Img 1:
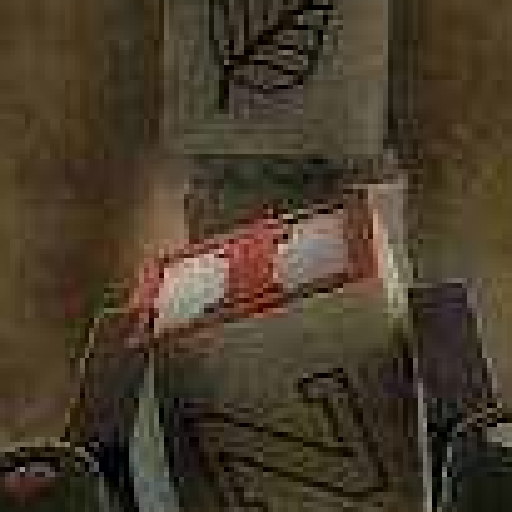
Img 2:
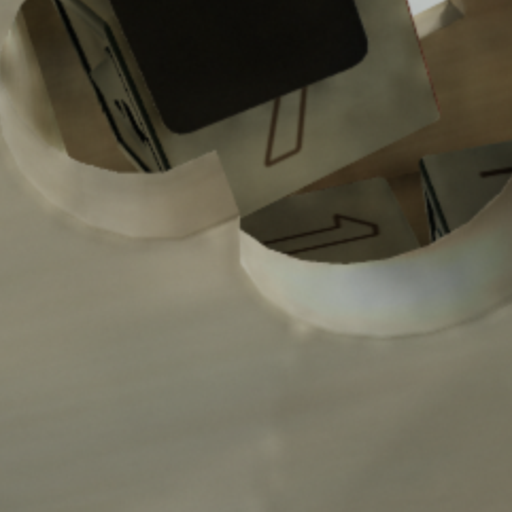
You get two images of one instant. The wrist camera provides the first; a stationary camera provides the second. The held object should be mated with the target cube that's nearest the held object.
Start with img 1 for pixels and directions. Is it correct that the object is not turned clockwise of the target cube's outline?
Yes
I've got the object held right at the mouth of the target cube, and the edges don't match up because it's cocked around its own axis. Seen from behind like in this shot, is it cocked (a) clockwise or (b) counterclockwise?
b
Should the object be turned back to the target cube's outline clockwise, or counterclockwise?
clockwise
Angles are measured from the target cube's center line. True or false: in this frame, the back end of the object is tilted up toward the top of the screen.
False
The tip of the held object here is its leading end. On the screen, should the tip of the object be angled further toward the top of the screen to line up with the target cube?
No
